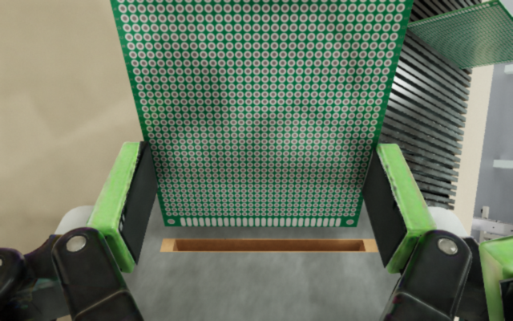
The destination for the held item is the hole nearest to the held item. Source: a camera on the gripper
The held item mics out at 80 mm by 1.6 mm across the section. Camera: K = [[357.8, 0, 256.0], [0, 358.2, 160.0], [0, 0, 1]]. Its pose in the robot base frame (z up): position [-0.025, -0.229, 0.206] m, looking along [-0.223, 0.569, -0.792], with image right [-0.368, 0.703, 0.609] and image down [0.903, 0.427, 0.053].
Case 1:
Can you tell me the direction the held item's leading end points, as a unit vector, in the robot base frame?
[0.57, 0.69, -0.45]
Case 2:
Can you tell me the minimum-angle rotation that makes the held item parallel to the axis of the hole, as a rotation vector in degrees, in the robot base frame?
[-2, 3, 2]
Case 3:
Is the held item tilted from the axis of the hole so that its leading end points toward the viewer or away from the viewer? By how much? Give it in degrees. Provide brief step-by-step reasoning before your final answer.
If it were straight, the held item would be seen about 38° from end-on
It's seen about 41° from end-on
Its rear end leans 41 - 38 = 3° away from the viewer, so its leading end points toward the viewer
Answer: 3° toward
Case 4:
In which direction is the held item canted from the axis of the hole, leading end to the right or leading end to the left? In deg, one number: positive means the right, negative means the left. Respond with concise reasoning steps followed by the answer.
Leading end at [260, 225]
50 mm back along its center line: [260, 124]
If it were straight, that would be at [261, 129]
The difference has a component of 1.2 px to the left
At about 3.04 px/mm, that's 1.2 / 3.04 = 0.4 mm
Its rear end leans asin(0.4 / 50) = 0° that way
Answer: 0
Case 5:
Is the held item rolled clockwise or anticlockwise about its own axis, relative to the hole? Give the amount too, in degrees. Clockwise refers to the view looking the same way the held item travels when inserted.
0°
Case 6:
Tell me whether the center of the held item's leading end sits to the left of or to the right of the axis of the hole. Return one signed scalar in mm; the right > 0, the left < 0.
-3.9
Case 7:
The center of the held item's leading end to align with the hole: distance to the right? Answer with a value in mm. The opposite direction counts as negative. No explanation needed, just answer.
+3.9
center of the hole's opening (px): [269, 245]
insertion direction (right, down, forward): [0.00, 0.74, 0.67]
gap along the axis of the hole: 13.8 mm
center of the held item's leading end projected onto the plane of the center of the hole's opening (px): [260, 244]
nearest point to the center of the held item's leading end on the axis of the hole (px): [269, 226]
